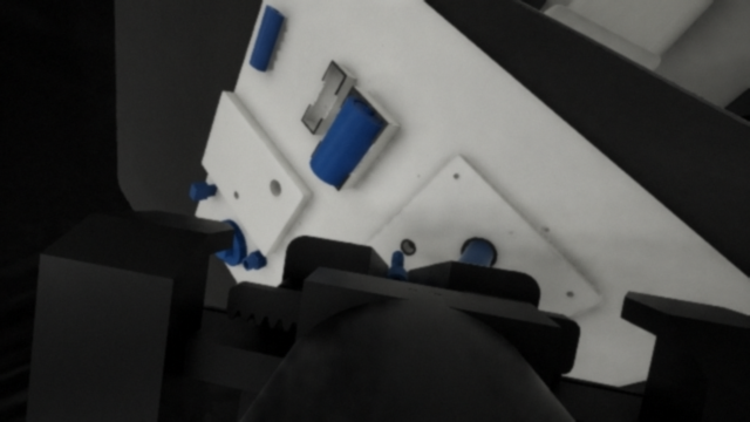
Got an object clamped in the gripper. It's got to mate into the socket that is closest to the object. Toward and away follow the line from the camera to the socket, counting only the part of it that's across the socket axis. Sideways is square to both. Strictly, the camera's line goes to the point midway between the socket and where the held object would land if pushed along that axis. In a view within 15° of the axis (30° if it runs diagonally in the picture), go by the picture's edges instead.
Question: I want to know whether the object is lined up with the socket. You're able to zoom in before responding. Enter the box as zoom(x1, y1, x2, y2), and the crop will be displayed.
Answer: zoom(350, 190, 470, 310)
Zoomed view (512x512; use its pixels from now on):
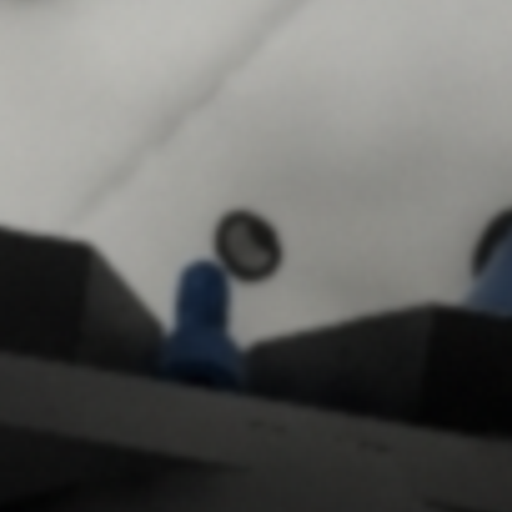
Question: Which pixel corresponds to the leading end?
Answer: [204, 282]
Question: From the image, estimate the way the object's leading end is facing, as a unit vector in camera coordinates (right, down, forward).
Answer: [0.12, -0.38, 0.92]
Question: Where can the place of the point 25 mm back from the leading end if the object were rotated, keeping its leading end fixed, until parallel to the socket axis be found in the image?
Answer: [123, 344]
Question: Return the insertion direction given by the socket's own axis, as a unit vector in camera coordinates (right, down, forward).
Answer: [0.53, -0.20, 0.82]
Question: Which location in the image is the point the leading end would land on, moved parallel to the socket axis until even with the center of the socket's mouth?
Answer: [250, 246]
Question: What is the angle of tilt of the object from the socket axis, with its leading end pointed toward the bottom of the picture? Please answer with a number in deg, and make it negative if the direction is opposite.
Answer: -24
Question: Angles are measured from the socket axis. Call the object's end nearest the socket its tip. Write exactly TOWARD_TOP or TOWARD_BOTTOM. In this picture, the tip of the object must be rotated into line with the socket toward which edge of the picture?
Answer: TOWARD_BOTTOM
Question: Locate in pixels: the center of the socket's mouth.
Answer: [246, 246]
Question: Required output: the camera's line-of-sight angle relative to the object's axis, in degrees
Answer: 33 degrees
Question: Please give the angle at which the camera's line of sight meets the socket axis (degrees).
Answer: 32 degrees
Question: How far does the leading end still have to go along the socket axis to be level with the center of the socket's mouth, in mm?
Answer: 18 mm
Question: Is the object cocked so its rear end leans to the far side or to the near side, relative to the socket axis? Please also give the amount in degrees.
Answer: Near side, 12 degrees
